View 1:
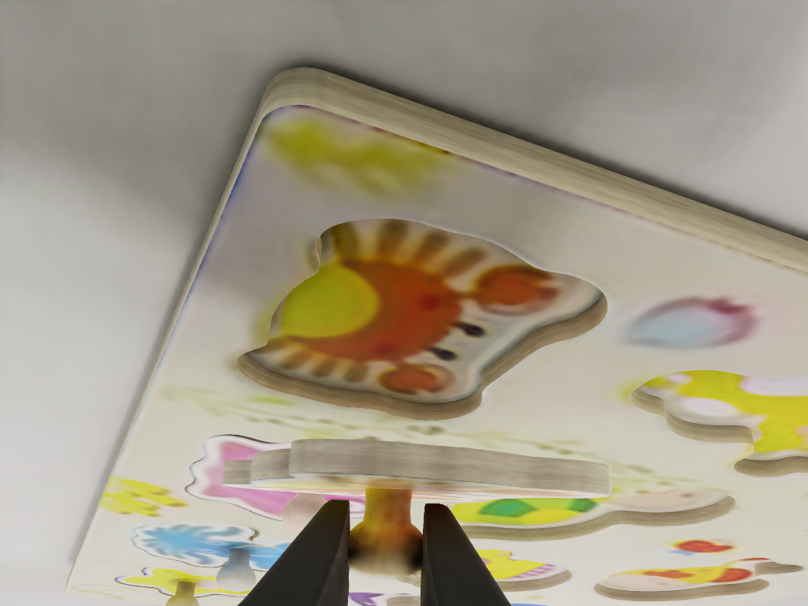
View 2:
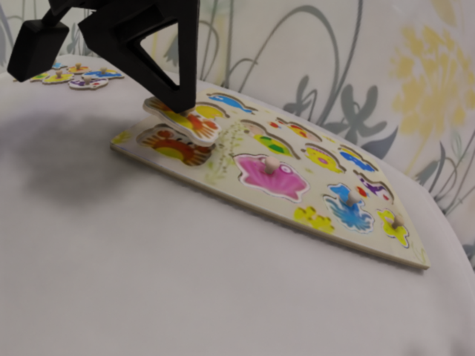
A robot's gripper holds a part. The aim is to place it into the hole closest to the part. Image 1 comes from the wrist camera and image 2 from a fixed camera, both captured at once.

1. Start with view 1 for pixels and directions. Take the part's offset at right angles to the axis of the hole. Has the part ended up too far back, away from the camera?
Yes
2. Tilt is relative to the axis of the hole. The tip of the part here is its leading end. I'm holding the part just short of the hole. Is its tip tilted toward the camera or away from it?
Toward the camera.
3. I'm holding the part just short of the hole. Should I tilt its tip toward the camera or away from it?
Away from the camera.
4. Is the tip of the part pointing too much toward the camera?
Yes
